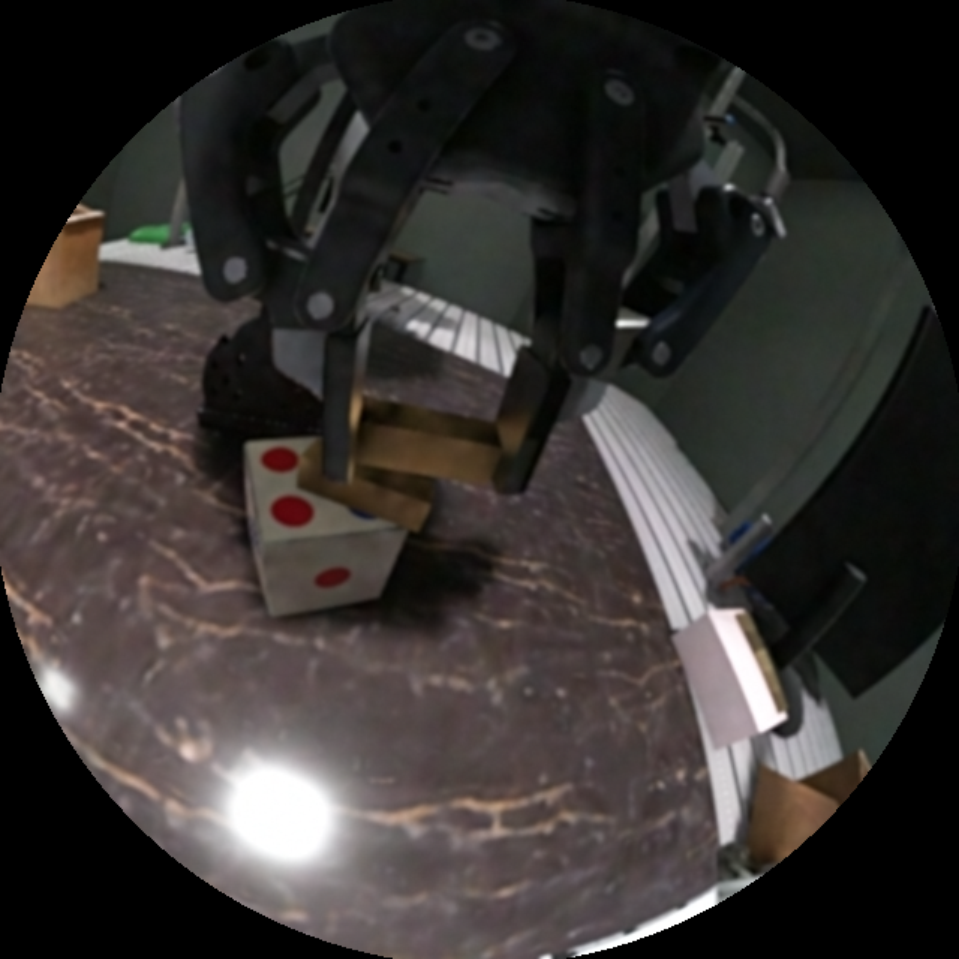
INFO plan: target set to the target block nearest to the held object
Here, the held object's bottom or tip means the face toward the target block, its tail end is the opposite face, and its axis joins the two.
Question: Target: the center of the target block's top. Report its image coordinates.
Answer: [369, 469]
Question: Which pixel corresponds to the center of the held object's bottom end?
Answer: [422, 460]
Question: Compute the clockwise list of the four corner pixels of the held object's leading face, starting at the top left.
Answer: [360, 435], [488, 459], [490, 487], [350, 462]
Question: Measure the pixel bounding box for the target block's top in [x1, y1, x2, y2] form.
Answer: [301, 439, 434, 501]
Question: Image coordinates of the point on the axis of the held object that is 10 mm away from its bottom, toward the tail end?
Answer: [428, 434]
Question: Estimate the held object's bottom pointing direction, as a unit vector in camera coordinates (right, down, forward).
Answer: [-0.26, 0.70, 0.66]
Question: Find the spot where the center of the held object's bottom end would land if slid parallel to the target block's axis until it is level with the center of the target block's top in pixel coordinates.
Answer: [408, 493]
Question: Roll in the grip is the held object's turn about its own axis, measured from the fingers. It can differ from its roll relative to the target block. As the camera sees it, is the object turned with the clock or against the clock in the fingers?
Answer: with
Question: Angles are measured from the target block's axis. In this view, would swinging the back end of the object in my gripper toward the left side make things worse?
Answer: Yes
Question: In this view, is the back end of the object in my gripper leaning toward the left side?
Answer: Yes
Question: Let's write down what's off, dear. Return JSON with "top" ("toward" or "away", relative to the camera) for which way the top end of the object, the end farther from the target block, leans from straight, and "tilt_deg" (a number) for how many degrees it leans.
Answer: {"top": "toward", "tilt_deg": 6}
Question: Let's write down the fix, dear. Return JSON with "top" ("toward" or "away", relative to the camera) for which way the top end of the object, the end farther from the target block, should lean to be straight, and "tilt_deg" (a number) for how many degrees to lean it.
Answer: {"top": "away", "tilt_deg": 6}
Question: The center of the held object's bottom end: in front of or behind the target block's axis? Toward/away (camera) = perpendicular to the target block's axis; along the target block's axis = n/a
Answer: In front
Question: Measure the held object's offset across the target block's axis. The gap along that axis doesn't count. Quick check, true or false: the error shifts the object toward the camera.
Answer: True
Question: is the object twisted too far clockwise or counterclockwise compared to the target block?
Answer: counterclockwise
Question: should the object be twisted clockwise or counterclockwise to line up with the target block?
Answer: clockwise
